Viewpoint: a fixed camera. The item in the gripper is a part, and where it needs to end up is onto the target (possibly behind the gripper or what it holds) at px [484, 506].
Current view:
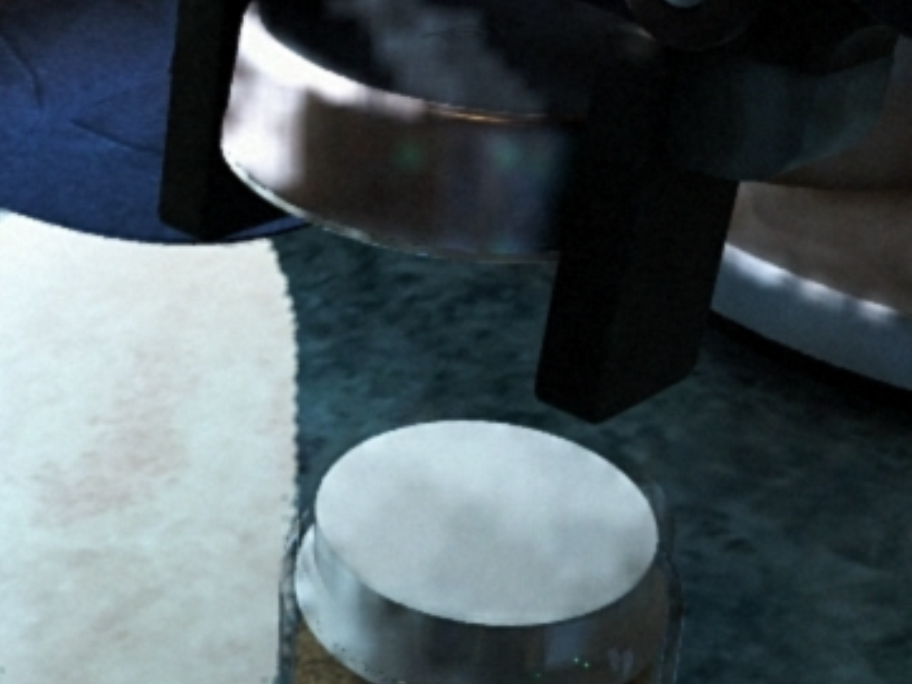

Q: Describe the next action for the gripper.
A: Swing the part's top 7° left and 4° toward the camera, pivoting on its lower end. Move the part 7.3 mm right and 6.0 mm toward the camera. Then slide it straight on.
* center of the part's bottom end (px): (435, 167)
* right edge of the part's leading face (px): (655, 204)
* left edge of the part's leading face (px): (221, 132)
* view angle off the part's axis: 68°
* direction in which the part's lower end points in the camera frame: [-0.10, 0.91, 0.41]
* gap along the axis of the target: 37.7 mm
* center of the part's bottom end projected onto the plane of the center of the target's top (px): (419, 469)
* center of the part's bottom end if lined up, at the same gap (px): (506, 197)
